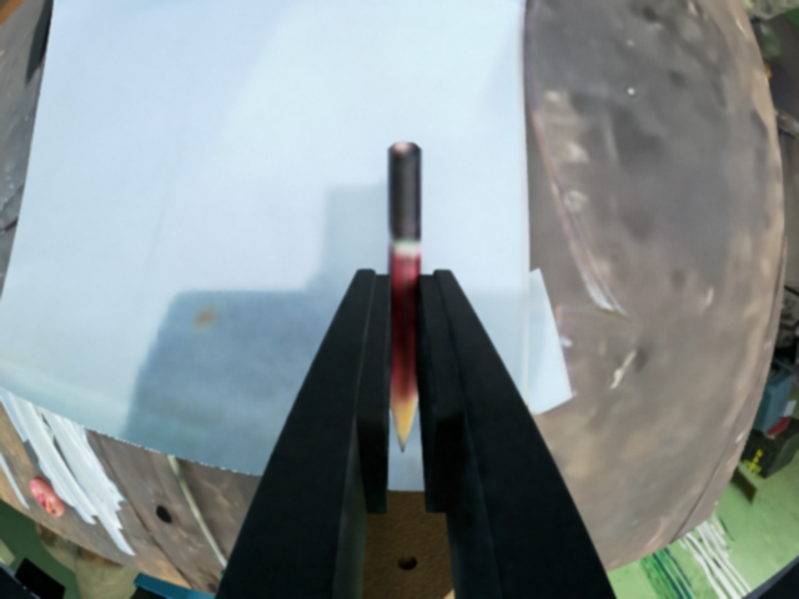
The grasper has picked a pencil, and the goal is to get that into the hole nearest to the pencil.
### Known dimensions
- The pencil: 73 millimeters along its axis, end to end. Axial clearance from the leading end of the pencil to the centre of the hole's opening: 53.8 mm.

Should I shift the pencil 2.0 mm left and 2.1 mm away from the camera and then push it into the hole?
Not yet. Swing the pencil's back end 5° left, pivoting on its leading end. Then make that move, and slide it straight in.
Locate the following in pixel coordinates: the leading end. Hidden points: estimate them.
[402, 452]
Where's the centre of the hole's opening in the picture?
[407, 562]
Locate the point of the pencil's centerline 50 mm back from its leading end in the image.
[404, 251]
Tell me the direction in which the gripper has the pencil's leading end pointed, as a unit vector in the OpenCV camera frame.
[-0.01, 0.98, 0.21]
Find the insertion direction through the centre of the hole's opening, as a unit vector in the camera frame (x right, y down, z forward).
[0.08, 0.97, 0.22]
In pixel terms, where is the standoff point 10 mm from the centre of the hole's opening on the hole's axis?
[405, 547]
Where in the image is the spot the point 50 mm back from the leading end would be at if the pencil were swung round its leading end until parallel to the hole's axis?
[385, 252]
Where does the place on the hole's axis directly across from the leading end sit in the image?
[394, 448]
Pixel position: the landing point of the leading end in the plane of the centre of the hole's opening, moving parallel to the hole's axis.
[413, 566]
